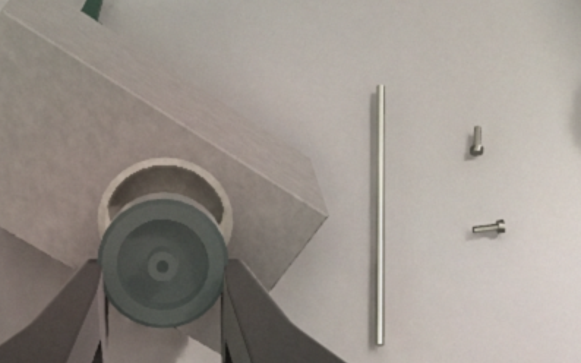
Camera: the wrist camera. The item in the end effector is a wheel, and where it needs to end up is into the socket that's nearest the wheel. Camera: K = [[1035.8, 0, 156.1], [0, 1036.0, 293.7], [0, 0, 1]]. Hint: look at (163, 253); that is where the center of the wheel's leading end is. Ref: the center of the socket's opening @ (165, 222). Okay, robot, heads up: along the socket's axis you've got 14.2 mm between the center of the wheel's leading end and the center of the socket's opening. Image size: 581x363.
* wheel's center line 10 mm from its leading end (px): (162, 264)
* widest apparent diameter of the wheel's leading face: 124 px
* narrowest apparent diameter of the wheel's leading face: 122 px
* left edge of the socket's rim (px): (104, 219)
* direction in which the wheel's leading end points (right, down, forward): [0.02, -0.20, 0.98]
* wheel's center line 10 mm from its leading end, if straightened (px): (162, 279)
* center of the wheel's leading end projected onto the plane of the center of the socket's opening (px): (165, 221)
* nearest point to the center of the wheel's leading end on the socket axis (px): (163, 254)
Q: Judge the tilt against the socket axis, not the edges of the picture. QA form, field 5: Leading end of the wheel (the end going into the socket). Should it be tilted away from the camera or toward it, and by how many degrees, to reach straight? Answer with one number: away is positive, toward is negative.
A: -15°
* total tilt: 15°
